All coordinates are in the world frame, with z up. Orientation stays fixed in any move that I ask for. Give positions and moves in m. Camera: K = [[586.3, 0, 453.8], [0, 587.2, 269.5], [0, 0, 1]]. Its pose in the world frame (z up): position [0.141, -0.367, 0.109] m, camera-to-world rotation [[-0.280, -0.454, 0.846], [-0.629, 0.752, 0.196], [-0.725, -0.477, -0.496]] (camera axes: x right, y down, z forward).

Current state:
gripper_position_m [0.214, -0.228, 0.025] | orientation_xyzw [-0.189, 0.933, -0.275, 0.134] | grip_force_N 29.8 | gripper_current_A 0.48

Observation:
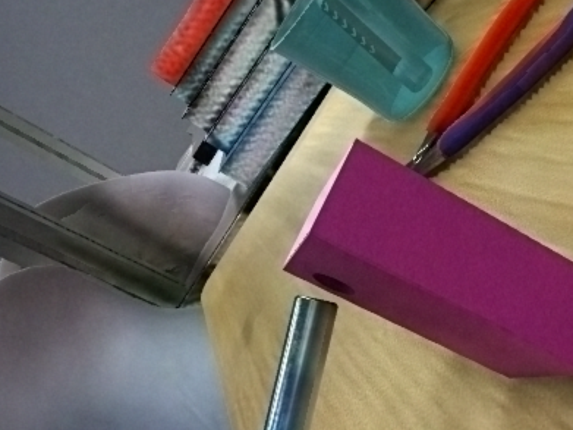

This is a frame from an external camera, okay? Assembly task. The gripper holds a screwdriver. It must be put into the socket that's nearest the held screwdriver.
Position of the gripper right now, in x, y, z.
[0.214, -0.228, 0.025]
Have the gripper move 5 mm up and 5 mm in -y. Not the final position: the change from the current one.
[0.000, -0.005, 0.005]
